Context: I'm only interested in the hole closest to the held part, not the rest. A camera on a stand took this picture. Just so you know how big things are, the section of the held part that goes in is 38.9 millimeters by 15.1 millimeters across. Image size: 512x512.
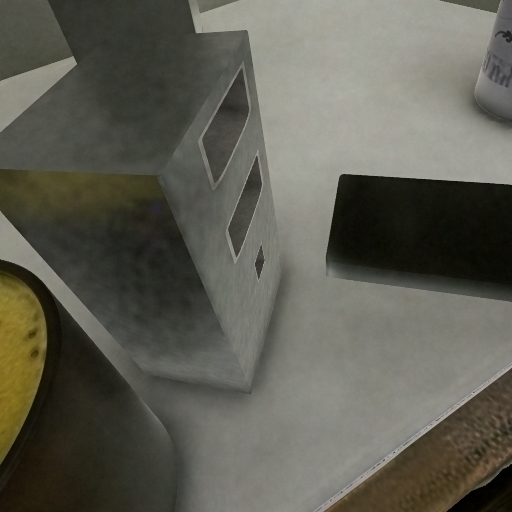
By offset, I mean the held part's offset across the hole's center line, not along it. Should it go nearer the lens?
Yes
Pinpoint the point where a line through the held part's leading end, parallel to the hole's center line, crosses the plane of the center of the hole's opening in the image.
[253, 219]
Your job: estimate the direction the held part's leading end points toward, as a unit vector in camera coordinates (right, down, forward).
[-0.96, -0.13, 0.24]
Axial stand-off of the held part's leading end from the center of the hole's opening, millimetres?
31 mm
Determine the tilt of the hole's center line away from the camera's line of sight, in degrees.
72.8°
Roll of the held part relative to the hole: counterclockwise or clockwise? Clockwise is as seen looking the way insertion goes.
Counterclockwise
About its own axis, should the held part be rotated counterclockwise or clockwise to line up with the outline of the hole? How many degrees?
Clockwise, 11.4°
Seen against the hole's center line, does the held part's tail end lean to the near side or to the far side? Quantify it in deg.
Far side, 1.1°
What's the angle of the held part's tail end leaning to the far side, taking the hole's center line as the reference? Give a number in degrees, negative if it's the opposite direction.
1.1
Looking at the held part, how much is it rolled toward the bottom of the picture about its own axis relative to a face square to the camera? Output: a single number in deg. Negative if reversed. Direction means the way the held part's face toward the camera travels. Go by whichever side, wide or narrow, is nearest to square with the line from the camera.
-32.6
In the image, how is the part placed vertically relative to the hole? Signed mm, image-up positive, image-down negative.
-5 mm
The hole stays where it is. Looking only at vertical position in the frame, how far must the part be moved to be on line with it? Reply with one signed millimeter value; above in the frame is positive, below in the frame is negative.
+5 mm
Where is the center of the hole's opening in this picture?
[247, 205]
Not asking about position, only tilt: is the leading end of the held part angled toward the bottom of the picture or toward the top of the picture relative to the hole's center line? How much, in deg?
Up, 1.9°
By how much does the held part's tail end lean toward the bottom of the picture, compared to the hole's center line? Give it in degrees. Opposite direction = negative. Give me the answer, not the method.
1.9
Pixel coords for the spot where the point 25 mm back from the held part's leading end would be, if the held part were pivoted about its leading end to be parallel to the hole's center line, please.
[401, 230]
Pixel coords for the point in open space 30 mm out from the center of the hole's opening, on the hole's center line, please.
[327, 210]
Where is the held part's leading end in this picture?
[332, 225]
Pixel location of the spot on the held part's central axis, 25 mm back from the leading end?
[401, 232]
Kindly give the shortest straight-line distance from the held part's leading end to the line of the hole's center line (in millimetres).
11 mm
